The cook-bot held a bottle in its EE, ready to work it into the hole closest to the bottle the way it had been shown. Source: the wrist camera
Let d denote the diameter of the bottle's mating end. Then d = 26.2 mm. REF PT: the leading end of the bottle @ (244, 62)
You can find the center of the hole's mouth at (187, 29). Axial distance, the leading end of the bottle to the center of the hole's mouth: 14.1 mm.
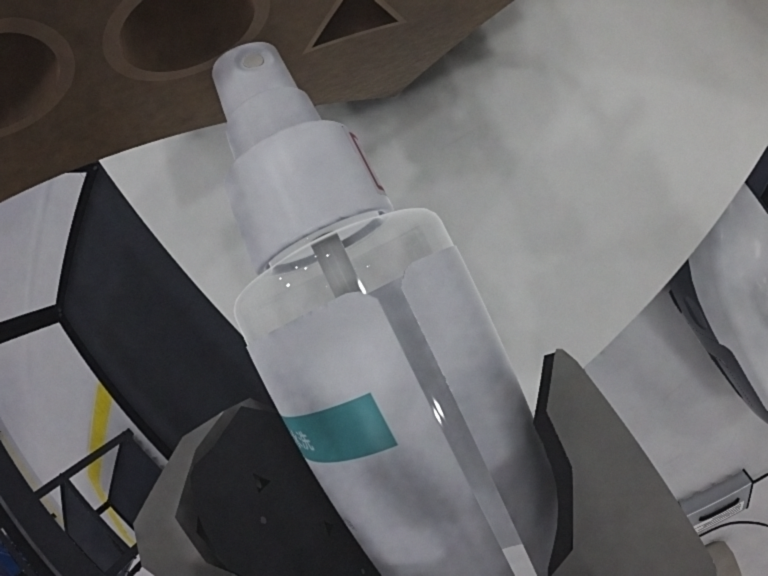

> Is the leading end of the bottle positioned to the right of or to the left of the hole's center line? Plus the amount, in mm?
10 mm right
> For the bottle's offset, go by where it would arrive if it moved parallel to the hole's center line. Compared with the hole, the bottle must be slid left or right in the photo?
Left
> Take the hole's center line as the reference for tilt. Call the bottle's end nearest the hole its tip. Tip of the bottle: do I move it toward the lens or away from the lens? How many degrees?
Toward the lens, 8°
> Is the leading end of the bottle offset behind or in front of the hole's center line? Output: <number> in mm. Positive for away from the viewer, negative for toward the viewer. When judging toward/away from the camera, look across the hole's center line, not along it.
2
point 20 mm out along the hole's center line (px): (205, 96)
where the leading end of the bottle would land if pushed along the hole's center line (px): (229, 18)
